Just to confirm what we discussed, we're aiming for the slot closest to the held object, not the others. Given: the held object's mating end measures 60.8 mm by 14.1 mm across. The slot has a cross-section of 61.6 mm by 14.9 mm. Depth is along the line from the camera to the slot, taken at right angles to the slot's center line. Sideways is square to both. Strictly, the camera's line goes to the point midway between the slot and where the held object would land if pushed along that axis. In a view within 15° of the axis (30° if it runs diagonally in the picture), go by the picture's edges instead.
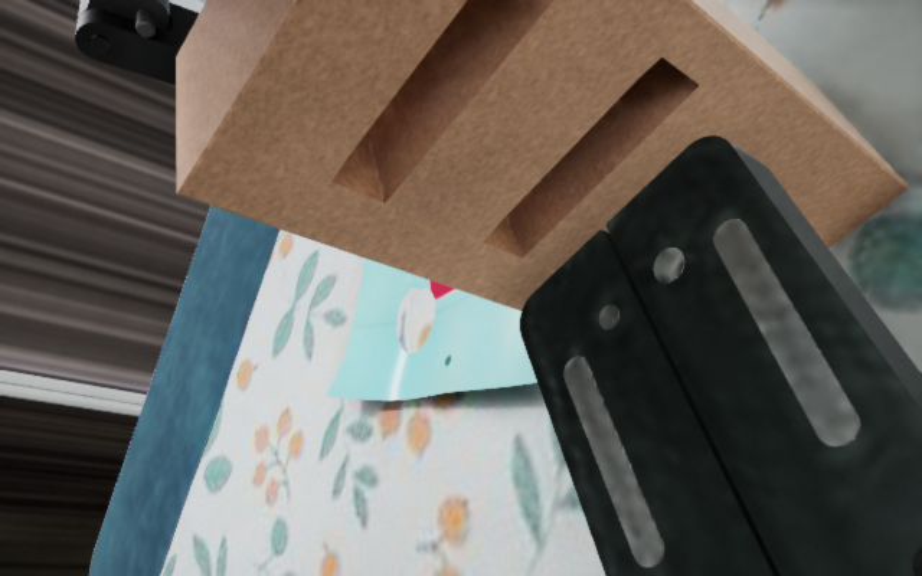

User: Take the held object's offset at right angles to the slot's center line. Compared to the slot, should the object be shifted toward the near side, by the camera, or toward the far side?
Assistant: Toward the far side, 2.6 mm.
